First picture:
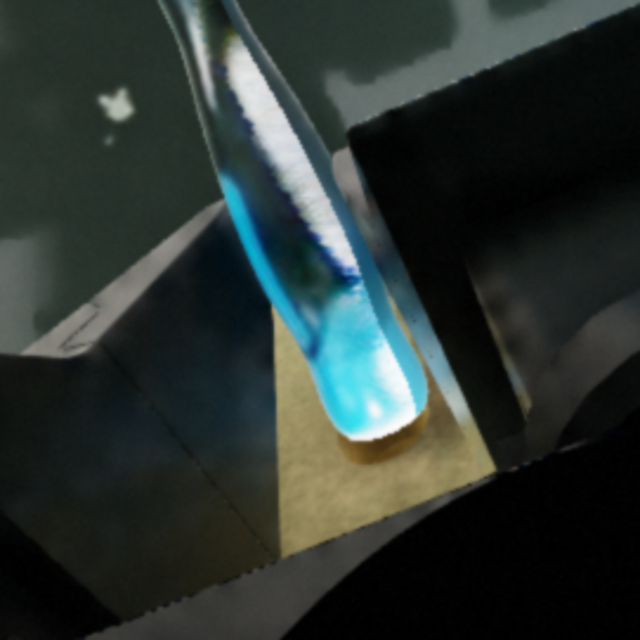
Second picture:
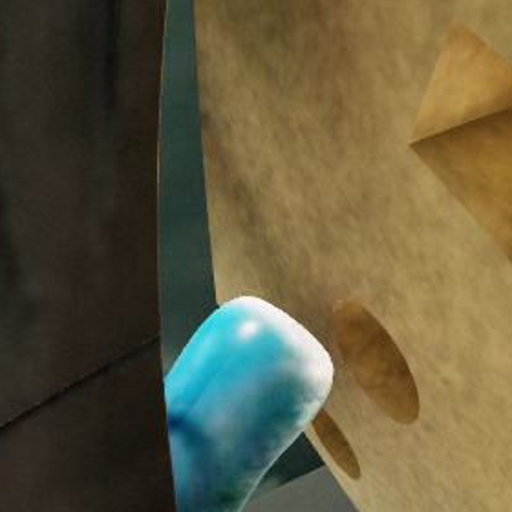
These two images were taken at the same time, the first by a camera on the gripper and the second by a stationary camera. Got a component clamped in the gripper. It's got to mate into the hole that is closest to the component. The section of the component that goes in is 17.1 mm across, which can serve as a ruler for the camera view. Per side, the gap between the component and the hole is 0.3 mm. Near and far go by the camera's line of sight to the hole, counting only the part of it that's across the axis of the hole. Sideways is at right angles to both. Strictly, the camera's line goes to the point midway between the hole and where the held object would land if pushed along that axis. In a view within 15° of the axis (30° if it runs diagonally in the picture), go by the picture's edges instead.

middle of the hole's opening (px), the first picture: [382, 425]
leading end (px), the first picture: [390, 424]
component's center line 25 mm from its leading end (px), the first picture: [328, 285]
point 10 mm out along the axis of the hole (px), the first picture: [360, 385]
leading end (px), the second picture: [293, 326]
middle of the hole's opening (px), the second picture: [373, 363]
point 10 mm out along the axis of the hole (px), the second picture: [306, 404]
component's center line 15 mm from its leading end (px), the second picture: [215, 425]
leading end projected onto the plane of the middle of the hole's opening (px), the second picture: [337, 301]
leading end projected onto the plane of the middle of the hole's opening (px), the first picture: [404, 450]
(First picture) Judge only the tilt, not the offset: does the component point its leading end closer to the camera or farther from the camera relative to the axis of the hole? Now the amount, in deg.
22° closer
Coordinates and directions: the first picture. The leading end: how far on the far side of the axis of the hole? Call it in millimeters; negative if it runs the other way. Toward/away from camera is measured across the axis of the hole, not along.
-8.7
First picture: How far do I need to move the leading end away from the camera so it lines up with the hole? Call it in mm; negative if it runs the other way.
8.7
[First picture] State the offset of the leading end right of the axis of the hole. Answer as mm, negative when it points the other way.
1.3
